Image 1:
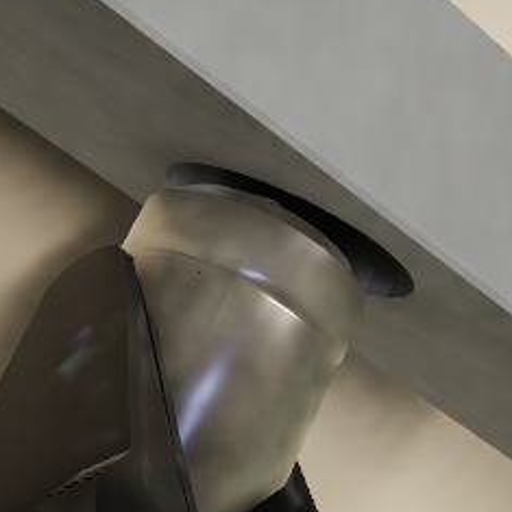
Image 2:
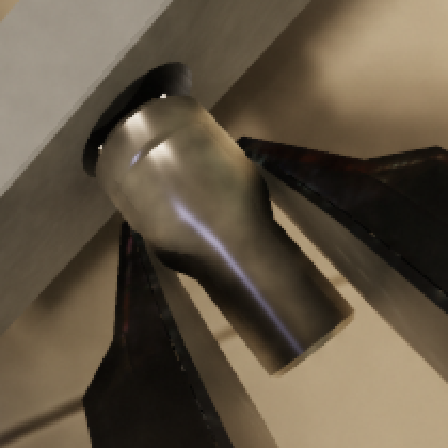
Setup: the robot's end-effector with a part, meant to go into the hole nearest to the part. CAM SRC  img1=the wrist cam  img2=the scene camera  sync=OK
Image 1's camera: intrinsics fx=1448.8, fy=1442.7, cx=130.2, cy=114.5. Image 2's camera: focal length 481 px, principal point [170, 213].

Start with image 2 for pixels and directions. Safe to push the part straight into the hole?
Not yet. Tilt the part's back end 6 degrees up in the image and 7 degrees farther from the camera, pivoting on its leading end. Shift the part 1.2 mm up in the image and 1.2 mm closer to the camera. Then slide it straight in.
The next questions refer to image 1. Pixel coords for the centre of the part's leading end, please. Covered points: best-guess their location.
[261, 240]
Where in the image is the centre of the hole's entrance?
[287, 232]
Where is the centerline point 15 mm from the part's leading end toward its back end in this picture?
[186, 388]
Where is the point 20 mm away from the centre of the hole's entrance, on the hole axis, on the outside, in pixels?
[185, 438]
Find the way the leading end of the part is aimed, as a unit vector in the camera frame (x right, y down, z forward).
[0.45, -0.79, 0.41]
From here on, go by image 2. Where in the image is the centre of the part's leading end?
[143, 137]
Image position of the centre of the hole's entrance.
[139, 123]
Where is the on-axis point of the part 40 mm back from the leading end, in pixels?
[306, 336]
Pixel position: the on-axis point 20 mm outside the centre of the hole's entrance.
[226, 207]
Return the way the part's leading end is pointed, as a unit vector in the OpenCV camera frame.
[-0.58, -0.74, 0.34]
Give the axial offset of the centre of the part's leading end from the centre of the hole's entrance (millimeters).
1.7 mm
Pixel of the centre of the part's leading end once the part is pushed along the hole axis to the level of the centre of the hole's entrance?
[137, 130]
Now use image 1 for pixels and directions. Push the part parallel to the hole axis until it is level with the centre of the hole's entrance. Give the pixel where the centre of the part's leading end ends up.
[269, 224]
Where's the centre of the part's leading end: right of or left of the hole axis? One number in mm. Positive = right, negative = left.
-1.6
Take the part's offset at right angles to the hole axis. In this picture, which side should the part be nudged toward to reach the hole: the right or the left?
It should be nudged toward the right.
